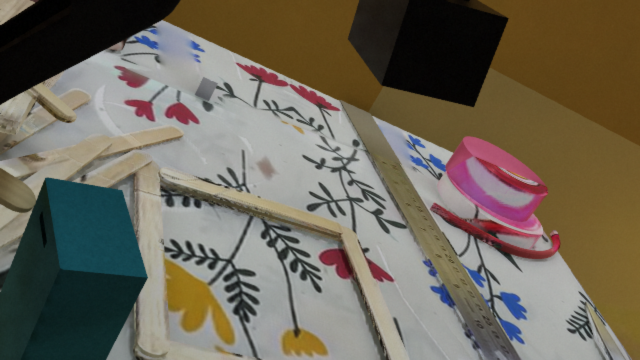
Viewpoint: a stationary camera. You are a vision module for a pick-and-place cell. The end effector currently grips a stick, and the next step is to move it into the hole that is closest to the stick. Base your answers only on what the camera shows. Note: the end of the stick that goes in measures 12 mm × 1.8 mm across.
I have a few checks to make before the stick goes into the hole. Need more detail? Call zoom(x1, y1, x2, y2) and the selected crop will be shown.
zoom(0, 140, 120, 260)
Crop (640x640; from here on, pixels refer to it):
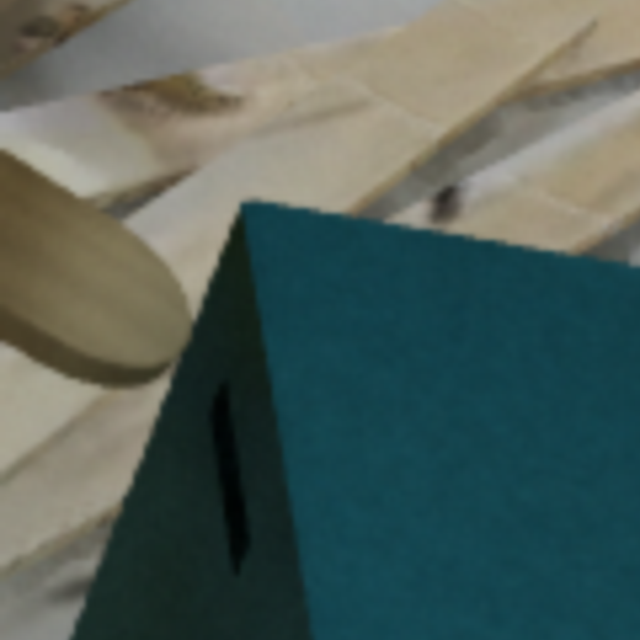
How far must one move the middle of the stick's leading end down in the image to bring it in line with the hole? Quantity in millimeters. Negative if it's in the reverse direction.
6
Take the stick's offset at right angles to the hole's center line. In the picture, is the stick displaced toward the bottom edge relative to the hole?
No
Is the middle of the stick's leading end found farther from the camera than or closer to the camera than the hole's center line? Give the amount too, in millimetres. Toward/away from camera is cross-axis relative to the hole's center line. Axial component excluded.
Farther, 6 mm
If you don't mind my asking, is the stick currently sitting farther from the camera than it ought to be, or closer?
farther
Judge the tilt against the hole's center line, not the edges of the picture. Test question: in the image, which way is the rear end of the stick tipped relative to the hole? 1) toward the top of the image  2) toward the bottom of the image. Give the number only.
1
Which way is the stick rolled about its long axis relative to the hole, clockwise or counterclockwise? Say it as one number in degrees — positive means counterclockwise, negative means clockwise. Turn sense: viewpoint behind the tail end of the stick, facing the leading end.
-0.4
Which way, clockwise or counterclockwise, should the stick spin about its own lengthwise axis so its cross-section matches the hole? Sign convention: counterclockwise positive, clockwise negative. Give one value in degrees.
0.4
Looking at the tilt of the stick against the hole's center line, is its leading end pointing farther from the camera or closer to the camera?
Closer
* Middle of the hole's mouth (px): [229, 475]
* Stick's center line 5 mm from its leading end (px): [91, 297]
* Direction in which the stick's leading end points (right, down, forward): [0.71, 0.56, 0.42]
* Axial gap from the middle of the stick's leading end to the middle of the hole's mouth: 2 mm
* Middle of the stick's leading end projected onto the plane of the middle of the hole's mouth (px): [220, 358]
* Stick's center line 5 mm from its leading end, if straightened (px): [75, 337]
